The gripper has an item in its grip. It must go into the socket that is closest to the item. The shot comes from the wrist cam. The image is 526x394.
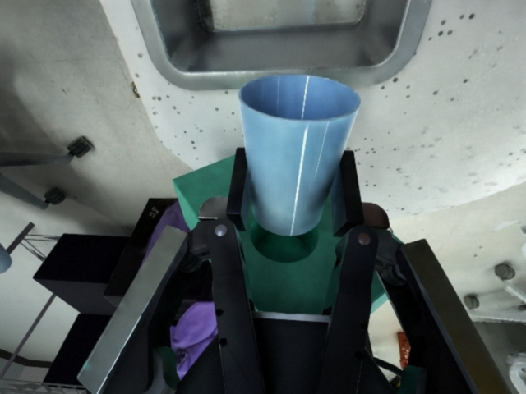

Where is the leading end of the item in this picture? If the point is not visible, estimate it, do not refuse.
(286, 210)
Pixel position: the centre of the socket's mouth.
(284, 231)
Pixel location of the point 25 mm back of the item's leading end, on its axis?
(290, 175)
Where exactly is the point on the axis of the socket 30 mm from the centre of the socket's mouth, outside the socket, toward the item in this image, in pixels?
(288, 200)
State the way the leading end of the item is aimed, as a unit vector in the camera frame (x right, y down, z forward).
[-0.01, 0.75, 0.67]
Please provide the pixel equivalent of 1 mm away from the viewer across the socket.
1.3
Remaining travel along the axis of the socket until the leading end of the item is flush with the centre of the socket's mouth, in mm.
24.6 mm
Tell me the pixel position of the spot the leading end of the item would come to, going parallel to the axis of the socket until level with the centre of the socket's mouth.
(283, 235)
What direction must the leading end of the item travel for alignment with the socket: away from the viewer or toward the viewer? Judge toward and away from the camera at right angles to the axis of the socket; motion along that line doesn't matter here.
Away
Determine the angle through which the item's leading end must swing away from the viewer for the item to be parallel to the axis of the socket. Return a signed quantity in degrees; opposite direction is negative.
5
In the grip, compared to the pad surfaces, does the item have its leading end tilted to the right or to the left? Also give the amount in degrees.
Left, 2°
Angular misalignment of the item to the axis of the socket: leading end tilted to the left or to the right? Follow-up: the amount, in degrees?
Right, 1°
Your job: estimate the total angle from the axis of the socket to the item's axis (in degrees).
5°
